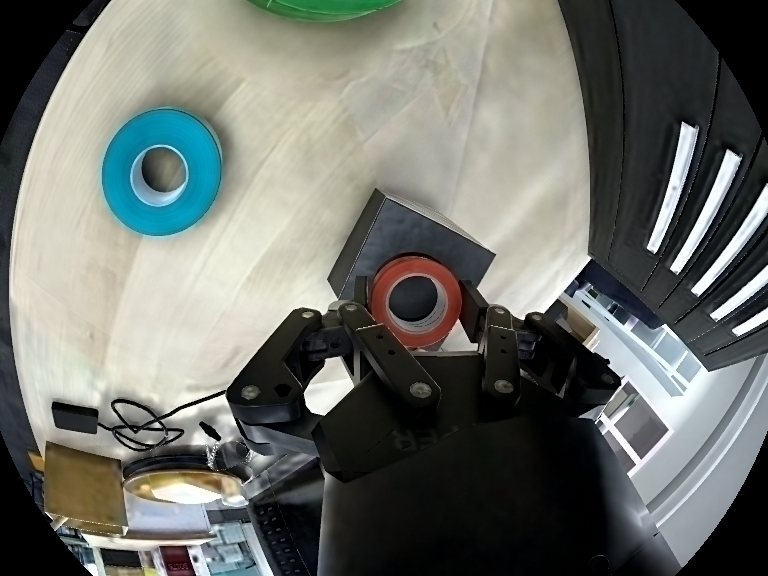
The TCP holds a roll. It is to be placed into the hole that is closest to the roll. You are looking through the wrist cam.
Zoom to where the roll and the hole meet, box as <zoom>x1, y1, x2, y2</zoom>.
<zoom>330, 240, 470, 380</zoom>
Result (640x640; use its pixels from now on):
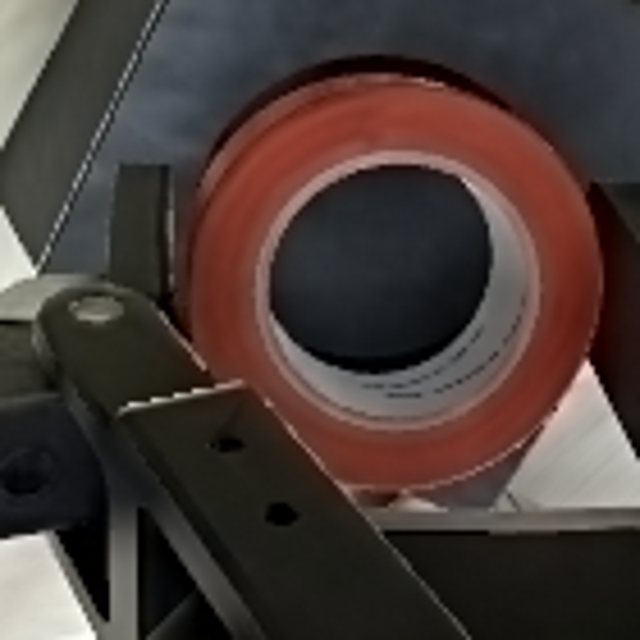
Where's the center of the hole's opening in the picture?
(375, 229)
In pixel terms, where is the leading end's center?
(376, 260)
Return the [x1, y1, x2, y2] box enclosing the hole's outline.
[193, 55, 554, 391]
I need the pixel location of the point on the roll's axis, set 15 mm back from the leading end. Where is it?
(393, 283)
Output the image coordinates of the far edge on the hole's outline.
(410, 387)
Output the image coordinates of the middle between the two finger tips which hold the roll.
(382, 229)
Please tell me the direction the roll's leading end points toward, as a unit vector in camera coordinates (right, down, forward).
[-0.05, -0.17, 0.98]
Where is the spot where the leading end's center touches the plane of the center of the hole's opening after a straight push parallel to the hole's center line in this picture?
(368, 224)
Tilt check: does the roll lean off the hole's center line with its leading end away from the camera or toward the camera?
Away
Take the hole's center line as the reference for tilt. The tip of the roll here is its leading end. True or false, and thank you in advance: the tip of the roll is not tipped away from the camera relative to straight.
False
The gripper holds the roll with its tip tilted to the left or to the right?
The tip is tilted to the left.
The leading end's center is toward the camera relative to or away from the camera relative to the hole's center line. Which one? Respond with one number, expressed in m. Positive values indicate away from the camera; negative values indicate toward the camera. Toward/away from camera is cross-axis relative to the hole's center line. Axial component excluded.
-0.0011
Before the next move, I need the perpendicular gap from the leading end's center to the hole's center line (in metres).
0.0014 m
